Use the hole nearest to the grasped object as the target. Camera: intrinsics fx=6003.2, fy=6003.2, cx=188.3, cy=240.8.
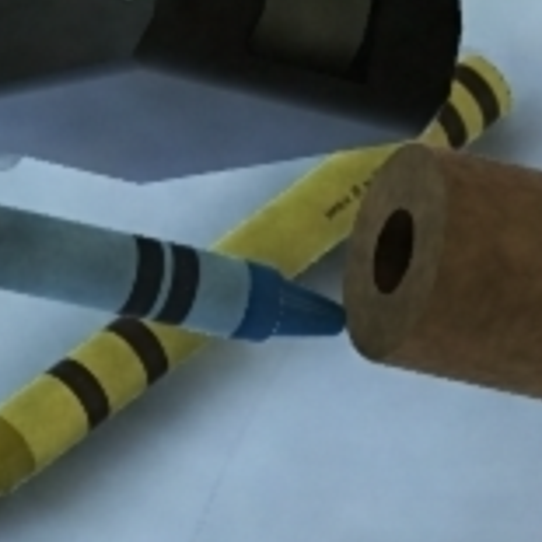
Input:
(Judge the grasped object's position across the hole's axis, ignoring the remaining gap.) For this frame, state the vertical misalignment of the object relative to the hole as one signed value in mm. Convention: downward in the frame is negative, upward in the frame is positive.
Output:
-8 mm
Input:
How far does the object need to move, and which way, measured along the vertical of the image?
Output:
8 mm toward the top
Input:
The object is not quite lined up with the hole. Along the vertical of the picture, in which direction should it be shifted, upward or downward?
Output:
Upward
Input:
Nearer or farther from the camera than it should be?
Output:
farther
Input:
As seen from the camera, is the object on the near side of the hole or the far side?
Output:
far
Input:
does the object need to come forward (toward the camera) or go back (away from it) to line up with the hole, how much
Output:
forward, 2 mm
